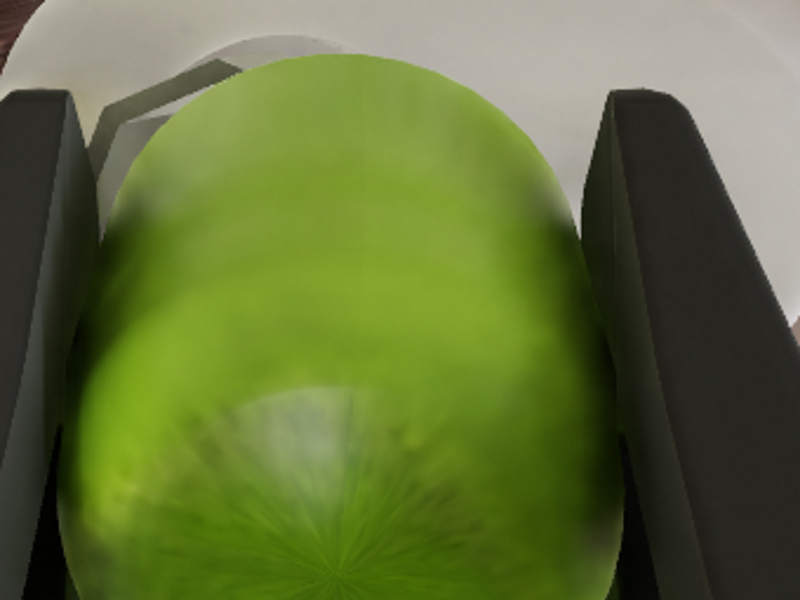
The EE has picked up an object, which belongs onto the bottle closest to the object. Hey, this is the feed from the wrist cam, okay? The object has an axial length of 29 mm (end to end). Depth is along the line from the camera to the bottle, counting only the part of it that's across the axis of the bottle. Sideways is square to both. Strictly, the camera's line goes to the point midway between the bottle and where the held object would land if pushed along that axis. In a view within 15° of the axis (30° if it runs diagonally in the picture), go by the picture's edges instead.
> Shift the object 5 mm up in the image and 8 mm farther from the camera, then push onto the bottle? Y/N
No. Tilt the object's rear end 20° up in the image and 4° farther from the camera, pivoting on its leading end. Then make that move, and push it straight on.
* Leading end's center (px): (340, 274)
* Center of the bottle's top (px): (218, 231)
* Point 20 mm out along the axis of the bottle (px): (102, 281)
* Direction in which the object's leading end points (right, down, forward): [0.07, -0.27, 0.96]
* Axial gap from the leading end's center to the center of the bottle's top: 10 mm
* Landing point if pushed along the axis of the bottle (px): (378, 250)
